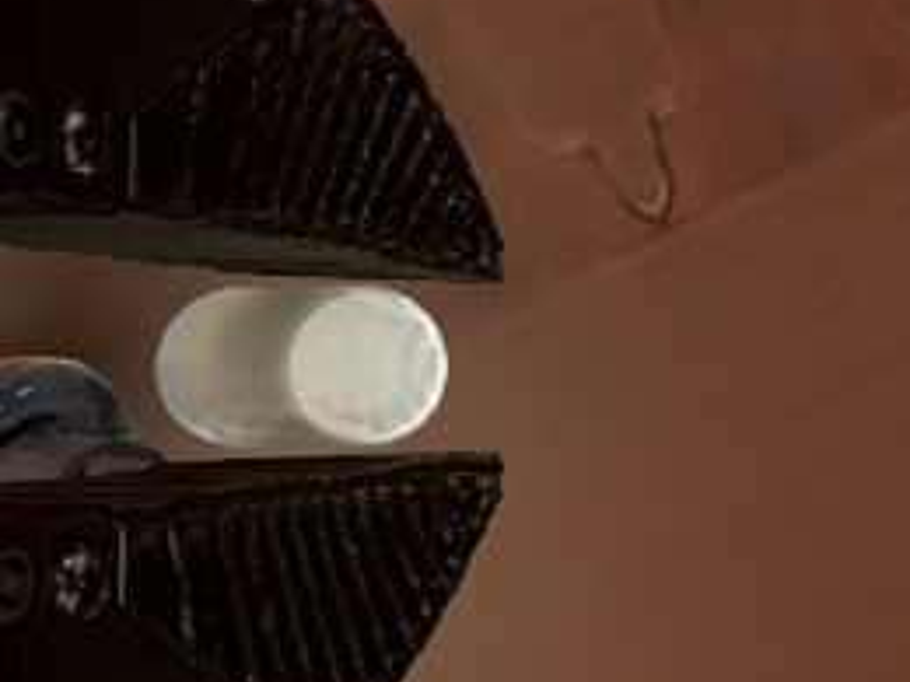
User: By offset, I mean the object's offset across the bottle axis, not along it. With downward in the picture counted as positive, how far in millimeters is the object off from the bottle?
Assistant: -15 mm

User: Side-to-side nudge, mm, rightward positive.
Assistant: -9 mm
